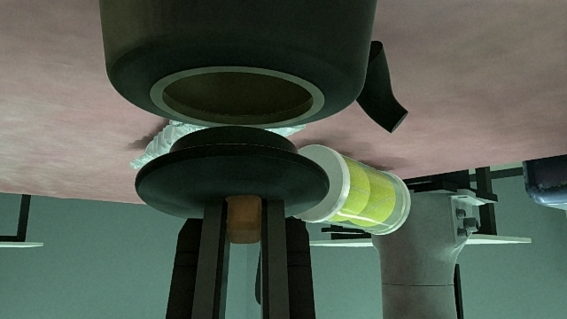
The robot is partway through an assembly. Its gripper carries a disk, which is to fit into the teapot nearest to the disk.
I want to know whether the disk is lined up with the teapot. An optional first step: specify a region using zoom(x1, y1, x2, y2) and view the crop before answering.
zoom(80, 0, 370, 290)
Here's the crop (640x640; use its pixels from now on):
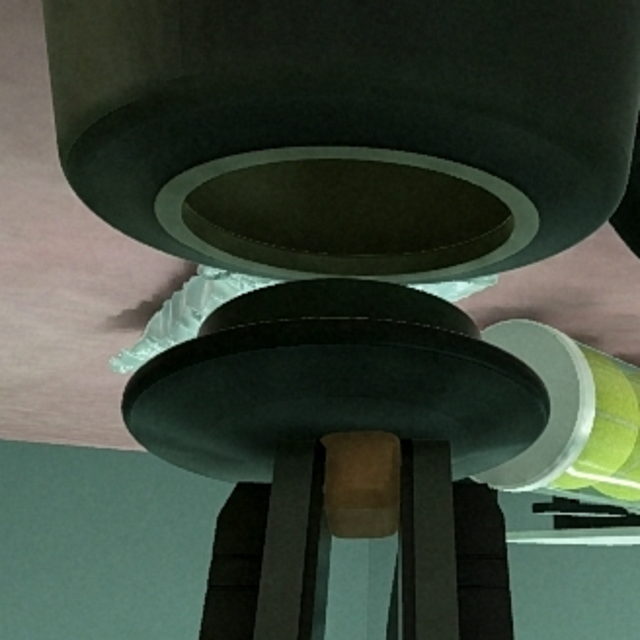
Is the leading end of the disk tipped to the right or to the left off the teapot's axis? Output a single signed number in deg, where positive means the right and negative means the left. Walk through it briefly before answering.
Leading end at (341, 347)
20 mm back along its center line: (340, 476)
If it were straight, that would be at (338, 482)
The difference has a component of 2.0 px to the right
At about 7.06 px/mm, that's 2.0 / 7.06 = 0.3 mm
Its rear end leans asin(0.3 / 20) = 1° that way, so its leading end points to the left
Answer: -1
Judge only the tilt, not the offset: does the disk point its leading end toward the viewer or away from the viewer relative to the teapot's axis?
Away
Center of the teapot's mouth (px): (350, 228)
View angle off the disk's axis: 64°
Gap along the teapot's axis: 19.0 mm
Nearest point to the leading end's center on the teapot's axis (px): (347, 348)
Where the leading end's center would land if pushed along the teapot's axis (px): (345, 226)
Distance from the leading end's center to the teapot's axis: 1.0 mm
